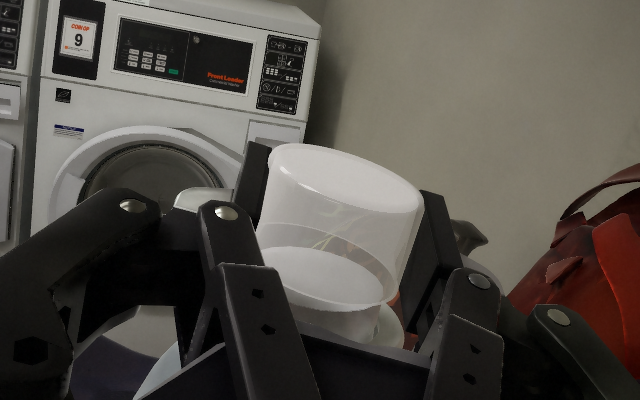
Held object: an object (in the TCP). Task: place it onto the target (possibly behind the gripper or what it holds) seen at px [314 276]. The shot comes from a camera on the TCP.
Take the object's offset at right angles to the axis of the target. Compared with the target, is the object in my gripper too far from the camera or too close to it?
It's too close to the camera.

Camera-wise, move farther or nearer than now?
Farther

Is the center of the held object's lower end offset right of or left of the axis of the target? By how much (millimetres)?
Right, 0.5 mm

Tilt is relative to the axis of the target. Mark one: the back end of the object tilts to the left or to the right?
right

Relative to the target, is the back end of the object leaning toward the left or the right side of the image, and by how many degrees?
Toward the right side, 6 degrees
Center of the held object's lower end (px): (319, 261)
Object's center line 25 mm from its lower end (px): (347, 178)
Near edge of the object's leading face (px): (311, 297)
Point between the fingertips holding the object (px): (334, 195)
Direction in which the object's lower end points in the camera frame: [-0.30, 0.90, 0.32]
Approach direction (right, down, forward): [-0.20, 0.93, 0.31]
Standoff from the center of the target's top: 6.5 mm
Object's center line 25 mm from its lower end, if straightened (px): (338, 175)
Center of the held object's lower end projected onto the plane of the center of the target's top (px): (314, 282)
